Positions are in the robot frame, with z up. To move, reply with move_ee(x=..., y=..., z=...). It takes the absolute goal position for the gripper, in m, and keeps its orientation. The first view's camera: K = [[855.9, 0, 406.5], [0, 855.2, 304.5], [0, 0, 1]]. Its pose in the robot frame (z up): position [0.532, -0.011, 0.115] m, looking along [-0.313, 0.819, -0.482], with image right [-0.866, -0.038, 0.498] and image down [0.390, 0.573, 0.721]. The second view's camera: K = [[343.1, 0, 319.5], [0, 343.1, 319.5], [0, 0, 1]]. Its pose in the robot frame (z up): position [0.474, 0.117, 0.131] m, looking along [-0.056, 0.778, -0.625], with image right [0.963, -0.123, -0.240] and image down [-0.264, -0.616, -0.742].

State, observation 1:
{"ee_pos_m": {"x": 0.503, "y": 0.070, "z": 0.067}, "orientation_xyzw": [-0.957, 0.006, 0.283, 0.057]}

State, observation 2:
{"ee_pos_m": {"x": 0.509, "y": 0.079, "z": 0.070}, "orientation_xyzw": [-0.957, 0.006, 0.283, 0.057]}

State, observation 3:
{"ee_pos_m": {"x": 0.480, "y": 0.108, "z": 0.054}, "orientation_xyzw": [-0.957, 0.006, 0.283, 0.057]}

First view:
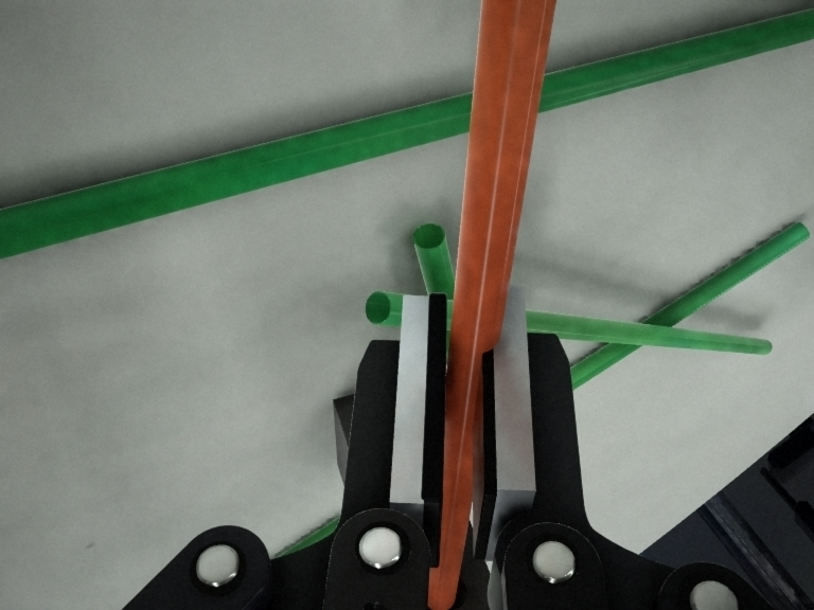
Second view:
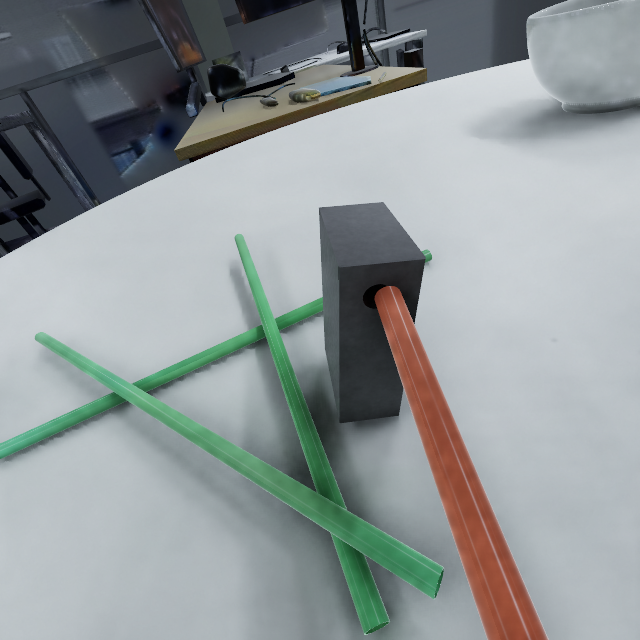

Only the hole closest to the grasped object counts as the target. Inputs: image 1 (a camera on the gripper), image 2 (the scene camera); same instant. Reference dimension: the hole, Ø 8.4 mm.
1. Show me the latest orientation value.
[-0.957, 0.006, 0.283, 0.057]
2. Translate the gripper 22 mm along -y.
move_ee(x=0.480, y=0.086, z=0.054)
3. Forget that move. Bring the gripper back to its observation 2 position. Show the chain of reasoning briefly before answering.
Now at {"x": 0.480, "y": 0.108, "z": 0.054}
Move by {"x": 0.029, "y": -0.029, "z": 0.016}
x: 0.480 + 0.029 = 0.509
y: 0.108 - 0.029 = 0.079
z: 0.054 + 0.016 = 0.070
Answer: move_ee(x=0.509, y=0.079, z=0.070)
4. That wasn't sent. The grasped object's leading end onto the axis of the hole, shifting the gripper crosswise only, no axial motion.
move_ee(x=0.477, y=0.108, z=0.054)
